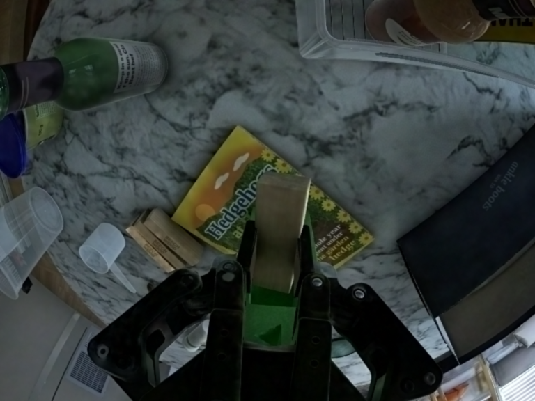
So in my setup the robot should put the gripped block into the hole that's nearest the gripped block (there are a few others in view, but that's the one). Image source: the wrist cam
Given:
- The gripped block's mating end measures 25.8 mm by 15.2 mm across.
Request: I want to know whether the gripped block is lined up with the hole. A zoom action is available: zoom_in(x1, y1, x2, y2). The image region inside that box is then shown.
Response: zoom_in(190, 160, 380, 350)
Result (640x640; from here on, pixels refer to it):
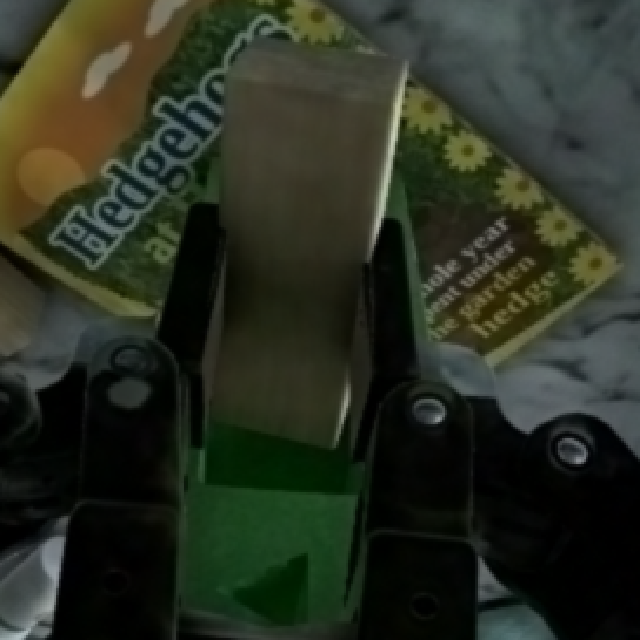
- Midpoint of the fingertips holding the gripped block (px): [290, 252]
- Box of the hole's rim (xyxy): [196, 404, 365, 495]

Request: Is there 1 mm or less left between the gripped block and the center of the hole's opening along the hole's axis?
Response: Yes

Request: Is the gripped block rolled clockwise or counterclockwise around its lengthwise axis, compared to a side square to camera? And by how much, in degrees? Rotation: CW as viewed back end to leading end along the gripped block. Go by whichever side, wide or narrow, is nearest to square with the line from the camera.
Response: Clockwise, 12°
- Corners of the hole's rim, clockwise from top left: [206, 404], [360, 414], [365, 495], [196, 485]
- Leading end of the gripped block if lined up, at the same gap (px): [282, 447]
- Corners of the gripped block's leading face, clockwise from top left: [233, 372], [350, 399], [334, 452], [210, 422]
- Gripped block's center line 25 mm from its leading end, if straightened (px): [291, 320]
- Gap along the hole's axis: 0.5 mm
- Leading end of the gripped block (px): [281, 411]

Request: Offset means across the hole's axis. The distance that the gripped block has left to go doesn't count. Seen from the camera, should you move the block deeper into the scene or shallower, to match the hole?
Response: Shallower

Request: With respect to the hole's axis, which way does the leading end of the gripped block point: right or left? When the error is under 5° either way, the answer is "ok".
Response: ok

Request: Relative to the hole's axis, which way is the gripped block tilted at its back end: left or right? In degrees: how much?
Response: Left, 1°
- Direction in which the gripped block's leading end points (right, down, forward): [-0.04, 0.87, 0.50]
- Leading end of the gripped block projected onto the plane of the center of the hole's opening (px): [281, 412]
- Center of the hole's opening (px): [282, 449]

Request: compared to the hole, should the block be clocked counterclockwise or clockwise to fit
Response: counterclockwise

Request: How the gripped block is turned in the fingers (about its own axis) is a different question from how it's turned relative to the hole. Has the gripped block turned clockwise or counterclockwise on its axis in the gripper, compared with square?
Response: Clockwise
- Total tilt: 1°
